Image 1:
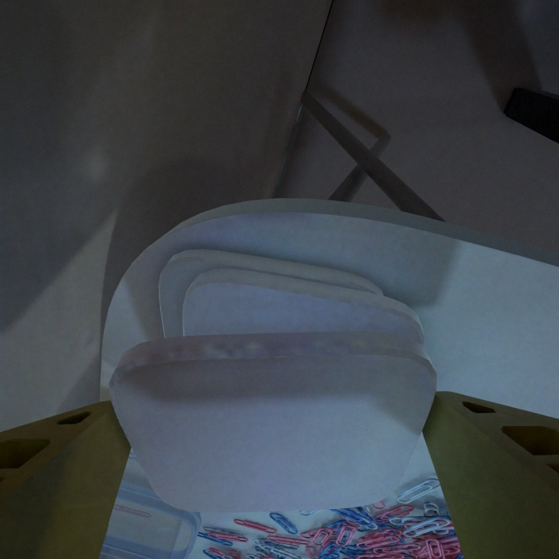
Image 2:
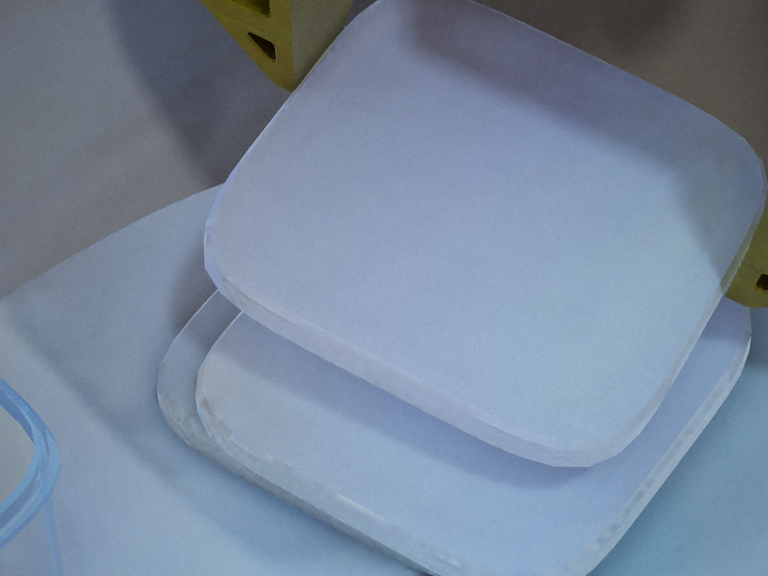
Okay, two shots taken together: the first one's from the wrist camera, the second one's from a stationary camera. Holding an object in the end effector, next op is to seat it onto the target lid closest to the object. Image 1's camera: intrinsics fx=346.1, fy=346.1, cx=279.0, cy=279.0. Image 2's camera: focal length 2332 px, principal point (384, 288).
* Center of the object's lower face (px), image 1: (275, 431)
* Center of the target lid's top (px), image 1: (290, 378)
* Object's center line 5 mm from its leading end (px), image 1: (276, 448)
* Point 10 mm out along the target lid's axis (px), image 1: (286, 402)
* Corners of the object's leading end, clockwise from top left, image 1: (94, 337), (448, 328), (388, 490), (166, 497)
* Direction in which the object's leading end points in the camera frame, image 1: [-0.02, -0.58, 0.81]
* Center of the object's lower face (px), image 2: (489, 221)
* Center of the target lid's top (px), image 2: (476, 347)
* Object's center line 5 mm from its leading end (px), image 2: (494, 203)
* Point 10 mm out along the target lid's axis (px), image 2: (476, 310)
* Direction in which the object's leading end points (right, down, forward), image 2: [-0.13, 0.59, 0.80]
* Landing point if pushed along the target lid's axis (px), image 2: (488, 319)
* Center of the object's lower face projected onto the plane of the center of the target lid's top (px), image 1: (287, 365)
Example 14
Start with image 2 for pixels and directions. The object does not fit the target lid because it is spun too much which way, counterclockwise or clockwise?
counterclockwise
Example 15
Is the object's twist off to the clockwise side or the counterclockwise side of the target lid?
counterclockwise
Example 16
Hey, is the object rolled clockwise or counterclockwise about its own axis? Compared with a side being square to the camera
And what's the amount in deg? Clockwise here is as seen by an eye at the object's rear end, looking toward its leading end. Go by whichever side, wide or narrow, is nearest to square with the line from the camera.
Clockwise, 14 degrees
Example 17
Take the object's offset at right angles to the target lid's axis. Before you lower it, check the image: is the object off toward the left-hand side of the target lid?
No
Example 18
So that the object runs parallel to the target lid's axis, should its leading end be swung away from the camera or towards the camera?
Towards
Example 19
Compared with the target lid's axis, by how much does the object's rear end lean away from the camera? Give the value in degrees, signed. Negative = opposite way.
-5
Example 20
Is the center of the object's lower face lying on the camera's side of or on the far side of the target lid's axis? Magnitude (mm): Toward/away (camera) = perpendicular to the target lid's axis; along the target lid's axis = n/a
Far side, 7 mm
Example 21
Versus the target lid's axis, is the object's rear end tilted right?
Yes
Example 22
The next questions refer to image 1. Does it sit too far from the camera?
No.
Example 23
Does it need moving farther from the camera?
Yes.
